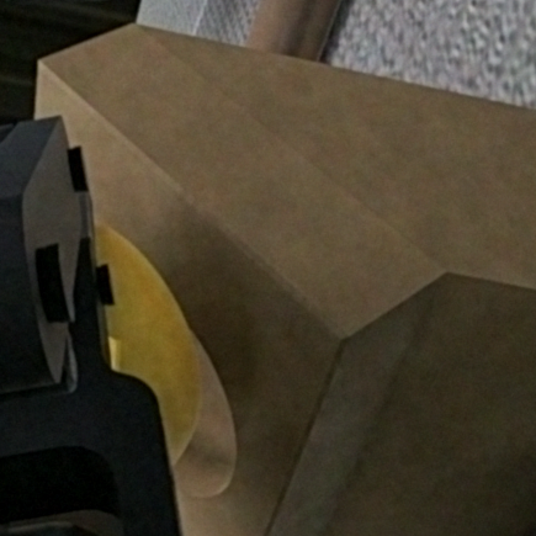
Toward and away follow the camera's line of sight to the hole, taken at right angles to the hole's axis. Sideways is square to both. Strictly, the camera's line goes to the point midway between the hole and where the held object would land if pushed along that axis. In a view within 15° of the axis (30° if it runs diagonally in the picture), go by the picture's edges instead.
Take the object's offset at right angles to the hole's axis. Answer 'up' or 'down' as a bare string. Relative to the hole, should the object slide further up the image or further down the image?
down
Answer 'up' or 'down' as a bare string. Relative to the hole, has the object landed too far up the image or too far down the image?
up
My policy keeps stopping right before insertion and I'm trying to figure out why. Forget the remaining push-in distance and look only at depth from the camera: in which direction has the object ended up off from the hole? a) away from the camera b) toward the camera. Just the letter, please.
b
